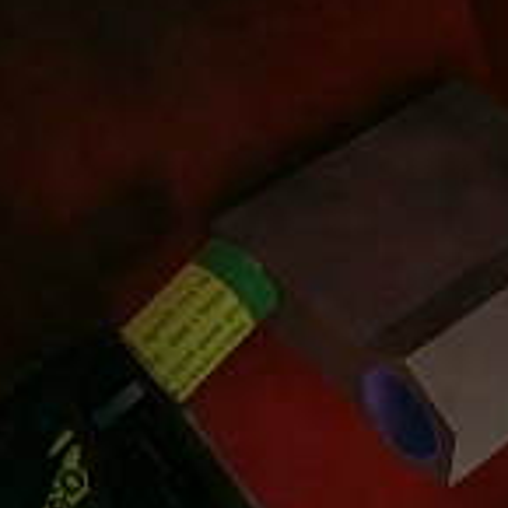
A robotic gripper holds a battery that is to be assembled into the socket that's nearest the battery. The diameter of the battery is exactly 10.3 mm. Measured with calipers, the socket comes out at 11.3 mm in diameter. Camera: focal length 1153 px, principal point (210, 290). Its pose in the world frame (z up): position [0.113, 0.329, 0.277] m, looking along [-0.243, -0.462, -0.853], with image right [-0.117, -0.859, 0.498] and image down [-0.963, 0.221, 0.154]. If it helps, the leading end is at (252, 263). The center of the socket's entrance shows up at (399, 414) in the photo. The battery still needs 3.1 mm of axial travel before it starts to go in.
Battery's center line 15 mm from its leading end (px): (161, 356)
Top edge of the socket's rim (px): (370, 371)
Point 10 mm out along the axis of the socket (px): (331, 463)
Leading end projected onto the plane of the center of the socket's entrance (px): (273, 250)
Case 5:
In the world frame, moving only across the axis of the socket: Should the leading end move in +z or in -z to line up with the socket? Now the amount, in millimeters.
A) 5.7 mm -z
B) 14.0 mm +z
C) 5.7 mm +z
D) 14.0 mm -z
B
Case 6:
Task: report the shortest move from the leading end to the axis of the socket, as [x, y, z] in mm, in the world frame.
[-18.0, -5.3, 14.0]
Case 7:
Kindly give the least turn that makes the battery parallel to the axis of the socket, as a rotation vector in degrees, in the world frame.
[2, 1, -16]
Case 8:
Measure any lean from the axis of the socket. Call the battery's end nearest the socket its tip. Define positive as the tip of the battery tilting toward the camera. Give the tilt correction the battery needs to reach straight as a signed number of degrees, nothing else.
-10
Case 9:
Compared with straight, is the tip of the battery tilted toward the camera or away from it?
The tip is tilted 10° toward the camera.
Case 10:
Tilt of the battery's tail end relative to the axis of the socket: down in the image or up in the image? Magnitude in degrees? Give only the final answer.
Down, 13°
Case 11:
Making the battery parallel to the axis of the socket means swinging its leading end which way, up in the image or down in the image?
Down
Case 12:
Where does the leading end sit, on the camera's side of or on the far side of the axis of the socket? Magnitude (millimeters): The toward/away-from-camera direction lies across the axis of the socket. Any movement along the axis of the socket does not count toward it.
Far side, 3.3 mm
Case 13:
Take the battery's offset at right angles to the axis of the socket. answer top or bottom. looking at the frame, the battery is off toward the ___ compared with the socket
top
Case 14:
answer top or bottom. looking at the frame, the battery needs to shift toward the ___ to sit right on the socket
bottom
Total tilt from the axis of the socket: 16°
